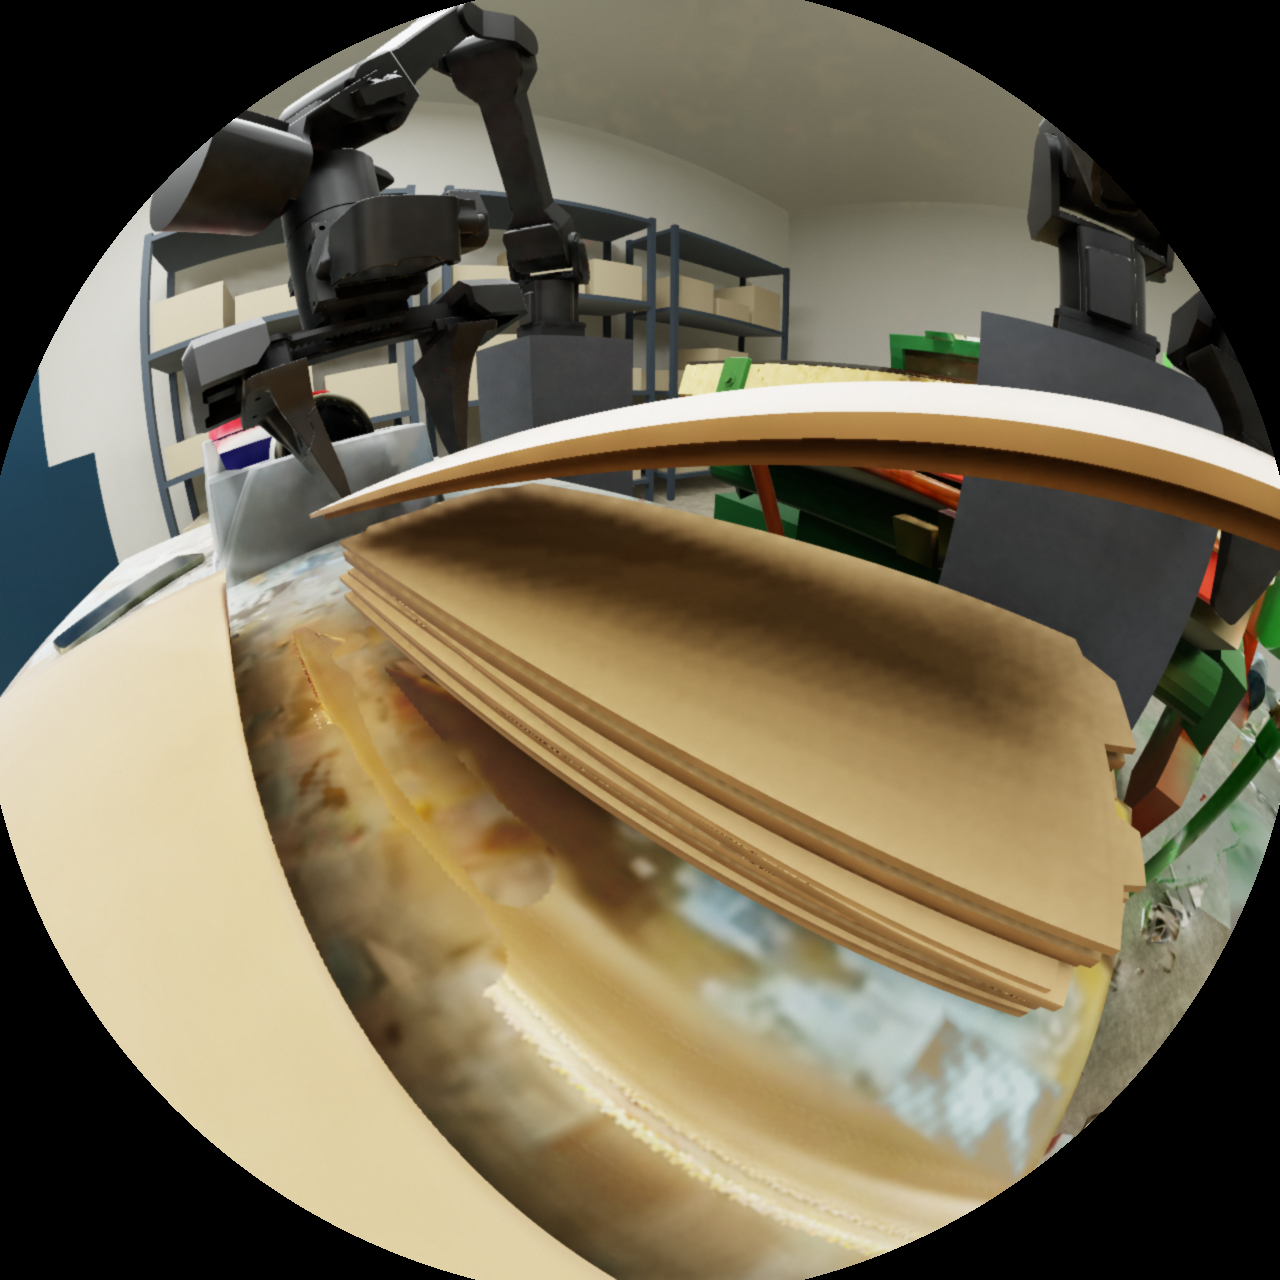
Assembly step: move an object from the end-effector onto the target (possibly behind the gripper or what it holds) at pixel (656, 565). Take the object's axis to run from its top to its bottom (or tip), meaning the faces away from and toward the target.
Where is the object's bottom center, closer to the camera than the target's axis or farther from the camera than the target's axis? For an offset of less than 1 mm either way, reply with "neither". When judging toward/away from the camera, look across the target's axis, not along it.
closer

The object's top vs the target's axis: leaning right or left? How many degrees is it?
12° left

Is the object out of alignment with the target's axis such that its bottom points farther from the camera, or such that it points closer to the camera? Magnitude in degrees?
1° closer

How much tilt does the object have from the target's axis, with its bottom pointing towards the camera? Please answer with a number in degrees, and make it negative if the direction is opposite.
1

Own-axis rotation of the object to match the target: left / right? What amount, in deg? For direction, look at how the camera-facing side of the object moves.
0°
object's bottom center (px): [656, 424]
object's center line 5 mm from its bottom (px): [653, 406]
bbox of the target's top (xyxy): [332, 480, 1172, 968]
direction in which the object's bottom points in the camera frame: [0.20, 0.84, 0.50]
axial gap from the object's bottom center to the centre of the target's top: 45 mm
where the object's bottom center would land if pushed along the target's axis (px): [654, 576]
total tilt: 12°
